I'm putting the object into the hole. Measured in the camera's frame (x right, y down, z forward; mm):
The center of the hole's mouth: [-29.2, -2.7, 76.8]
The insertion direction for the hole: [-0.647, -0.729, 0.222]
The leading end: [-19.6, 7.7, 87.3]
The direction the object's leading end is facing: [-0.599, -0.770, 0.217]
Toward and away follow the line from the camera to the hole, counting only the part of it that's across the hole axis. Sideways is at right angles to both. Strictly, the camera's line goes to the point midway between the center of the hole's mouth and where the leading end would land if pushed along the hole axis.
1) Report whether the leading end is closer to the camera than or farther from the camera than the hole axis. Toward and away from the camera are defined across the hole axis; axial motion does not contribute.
farther
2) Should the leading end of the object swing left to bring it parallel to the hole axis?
yes
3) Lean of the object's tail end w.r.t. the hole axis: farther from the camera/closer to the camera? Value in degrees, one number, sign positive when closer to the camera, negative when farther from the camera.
-1
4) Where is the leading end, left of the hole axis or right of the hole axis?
right
